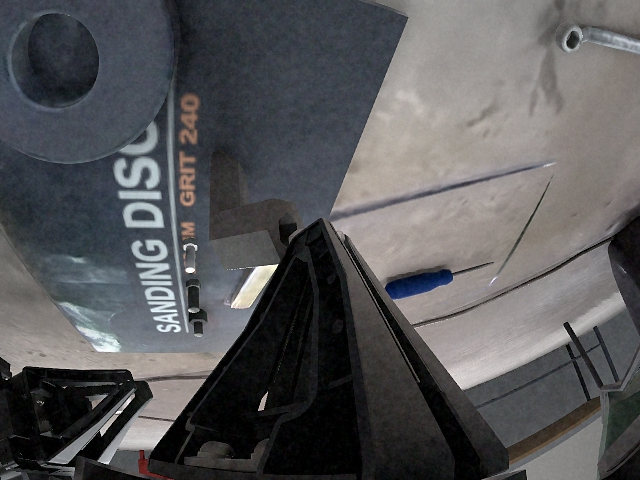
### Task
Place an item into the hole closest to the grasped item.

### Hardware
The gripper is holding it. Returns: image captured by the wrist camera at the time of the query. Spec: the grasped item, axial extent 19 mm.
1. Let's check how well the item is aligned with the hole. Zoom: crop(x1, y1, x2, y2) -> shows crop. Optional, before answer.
crop(220, 170, 360, 310)
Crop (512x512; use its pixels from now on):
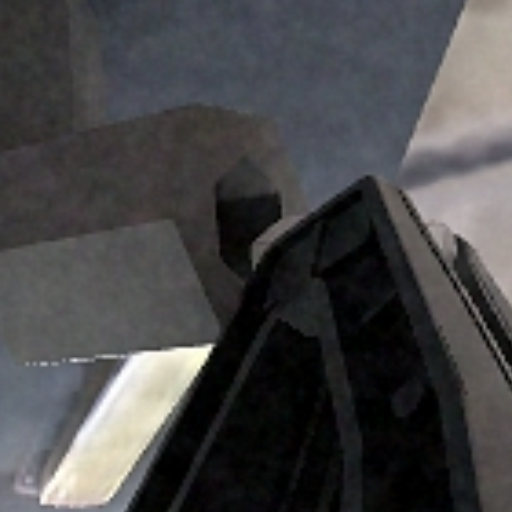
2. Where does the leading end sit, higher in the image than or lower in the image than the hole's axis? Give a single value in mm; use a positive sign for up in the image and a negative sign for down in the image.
-5
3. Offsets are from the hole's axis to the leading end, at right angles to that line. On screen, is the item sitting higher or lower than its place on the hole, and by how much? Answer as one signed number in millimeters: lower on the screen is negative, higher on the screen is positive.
-5 mm
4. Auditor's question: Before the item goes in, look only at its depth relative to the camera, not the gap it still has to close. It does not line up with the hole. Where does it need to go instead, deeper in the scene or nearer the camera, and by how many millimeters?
Deeper in the scene, 2 mm
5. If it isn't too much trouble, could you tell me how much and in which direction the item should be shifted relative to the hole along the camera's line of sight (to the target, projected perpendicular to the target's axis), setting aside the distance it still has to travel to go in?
2 mm away from the camera
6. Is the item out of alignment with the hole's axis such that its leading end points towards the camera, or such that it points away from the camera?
Away
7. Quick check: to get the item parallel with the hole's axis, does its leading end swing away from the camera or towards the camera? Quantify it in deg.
Towards, 14.8 degrees
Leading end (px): (281, 270)
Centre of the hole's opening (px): (251, 223)
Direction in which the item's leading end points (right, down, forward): [-0.74, 0.10, 0.67]
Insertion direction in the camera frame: [-0.88, 0.13, 0.46]
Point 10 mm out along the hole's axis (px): (340, 208)
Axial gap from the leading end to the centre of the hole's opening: 4 mm
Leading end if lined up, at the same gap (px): (284, 217)
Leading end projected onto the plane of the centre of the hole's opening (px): (247, 275)
